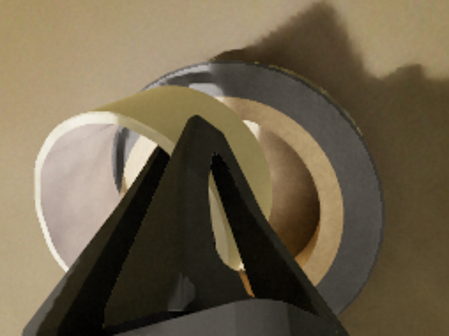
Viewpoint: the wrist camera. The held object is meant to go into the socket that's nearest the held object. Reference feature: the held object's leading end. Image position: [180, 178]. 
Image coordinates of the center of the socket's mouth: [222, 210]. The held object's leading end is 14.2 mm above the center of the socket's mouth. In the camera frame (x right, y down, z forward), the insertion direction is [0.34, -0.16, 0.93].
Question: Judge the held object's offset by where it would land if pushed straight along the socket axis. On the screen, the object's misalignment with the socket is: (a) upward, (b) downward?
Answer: (a) upward
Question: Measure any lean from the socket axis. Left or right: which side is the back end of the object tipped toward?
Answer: Left
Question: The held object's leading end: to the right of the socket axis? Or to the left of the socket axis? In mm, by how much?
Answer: Left, 15.9 mm
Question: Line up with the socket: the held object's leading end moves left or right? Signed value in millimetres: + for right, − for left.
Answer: 15.9
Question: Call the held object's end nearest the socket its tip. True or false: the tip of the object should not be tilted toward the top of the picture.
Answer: True
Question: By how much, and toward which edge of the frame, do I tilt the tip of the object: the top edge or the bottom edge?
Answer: 9° toward the bottom edge
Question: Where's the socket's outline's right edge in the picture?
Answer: [320, 220]
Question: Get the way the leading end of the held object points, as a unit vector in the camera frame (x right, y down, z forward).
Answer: [0.50, -0.30, 0.81]
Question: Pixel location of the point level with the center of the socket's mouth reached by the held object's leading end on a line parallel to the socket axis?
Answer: [190, 172]
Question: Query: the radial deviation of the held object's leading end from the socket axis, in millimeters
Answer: 23.4 mm
